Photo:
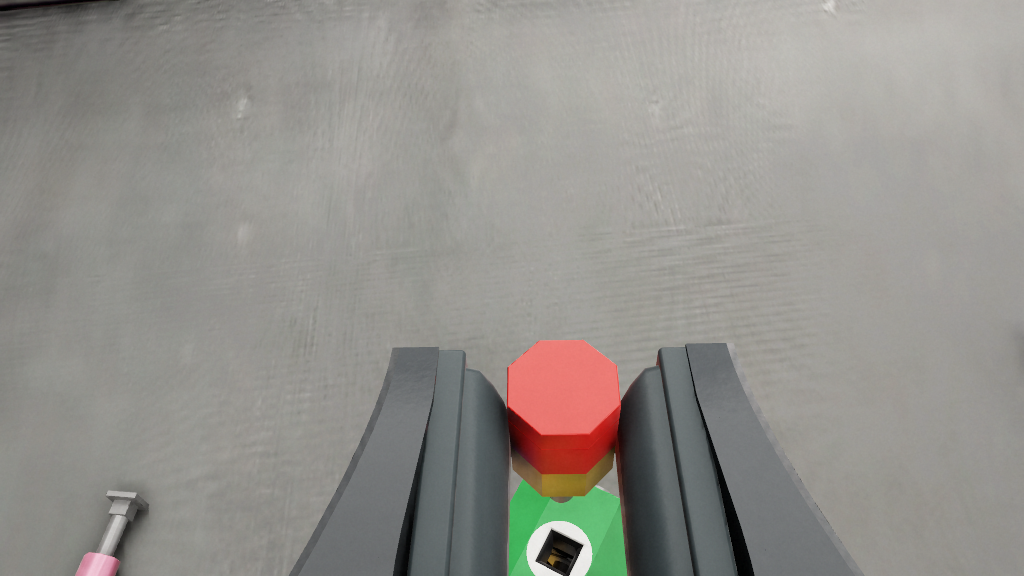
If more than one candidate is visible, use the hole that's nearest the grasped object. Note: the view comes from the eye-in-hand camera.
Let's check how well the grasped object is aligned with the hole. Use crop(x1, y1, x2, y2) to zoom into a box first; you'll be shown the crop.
crop(460, 370, 660, 570)
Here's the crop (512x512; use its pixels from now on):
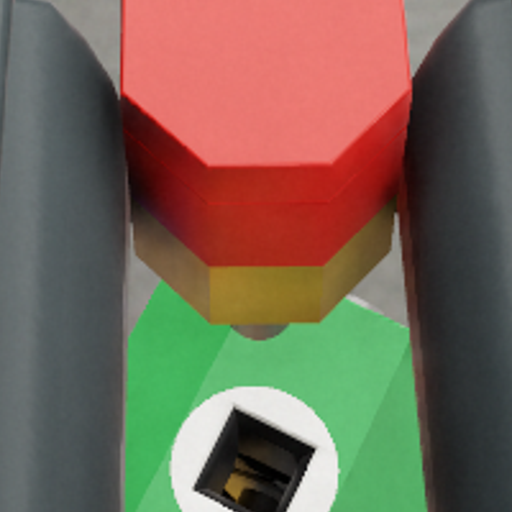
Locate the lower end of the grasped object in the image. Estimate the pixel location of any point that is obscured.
[258, 318]
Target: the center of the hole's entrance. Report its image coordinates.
[254, 467]
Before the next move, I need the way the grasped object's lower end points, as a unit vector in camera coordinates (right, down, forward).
[0.04, 0.63, 0.77]
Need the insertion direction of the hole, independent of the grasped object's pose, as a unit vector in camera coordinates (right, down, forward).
[0.06, 0.62, 0.78]
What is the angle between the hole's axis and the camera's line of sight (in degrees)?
19
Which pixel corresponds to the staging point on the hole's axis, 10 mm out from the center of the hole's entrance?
[253, 420]
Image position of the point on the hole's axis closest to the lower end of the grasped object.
[253, 366]
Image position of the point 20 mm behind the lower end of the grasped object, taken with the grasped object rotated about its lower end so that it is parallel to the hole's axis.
[256, 187]
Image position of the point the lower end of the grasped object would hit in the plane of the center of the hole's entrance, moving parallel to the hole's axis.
[259, 423]
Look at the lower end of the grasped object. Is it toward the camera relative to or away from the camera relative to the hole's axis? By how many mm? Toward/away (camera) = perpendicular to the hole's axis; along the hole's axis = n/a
3.5 mm away
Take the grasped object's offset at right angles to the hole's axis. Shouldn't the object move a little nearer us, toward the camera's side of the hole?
Yes
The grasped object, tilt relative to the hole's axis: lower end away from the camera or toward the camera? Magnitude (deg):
1° toward
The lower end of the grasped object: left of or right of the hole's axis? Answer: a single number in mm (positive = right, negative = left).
0.4
